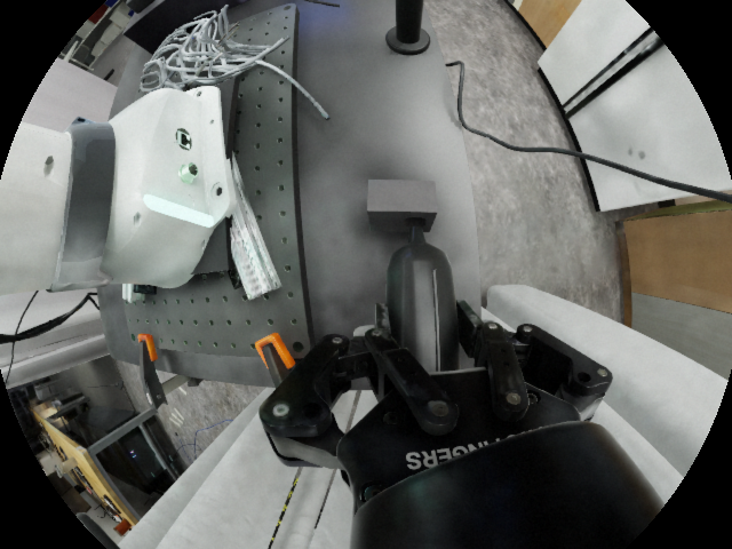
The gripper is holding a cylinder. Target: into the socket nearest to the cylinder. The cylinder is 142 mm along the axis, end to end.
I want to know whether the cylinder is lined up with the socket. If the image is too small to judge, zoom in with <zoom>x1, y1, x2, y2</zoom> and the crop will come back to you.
<zoom>330, 190, 450, 310</zoom>
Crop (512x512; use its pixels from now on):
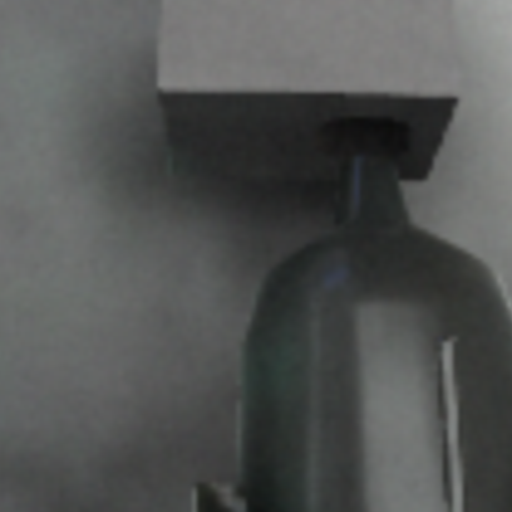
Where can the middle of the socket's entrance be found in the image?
(364, 138)
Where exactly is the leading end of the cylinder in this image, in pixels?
(367, 168)
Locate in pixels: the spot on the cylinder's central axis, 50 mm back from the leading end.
(383, 440)
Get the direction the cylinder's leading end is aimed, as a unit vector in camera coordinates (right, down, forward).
[0.03, -0.93, 0.37]
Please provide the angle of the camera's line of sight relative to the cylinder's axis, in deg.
58 deg
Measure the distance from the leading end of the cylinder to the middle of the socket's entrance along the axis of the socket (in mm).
6 mm
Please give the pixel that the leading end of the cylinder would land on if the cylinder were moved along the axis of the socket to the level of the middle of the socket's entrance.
(366, 138)
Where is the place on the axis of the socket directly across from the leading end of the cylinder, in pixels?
(365, 168)
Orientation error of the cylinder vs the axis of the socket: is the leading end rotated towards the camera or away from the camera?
Away
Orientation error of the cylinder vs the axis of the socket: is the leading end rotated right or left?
Left
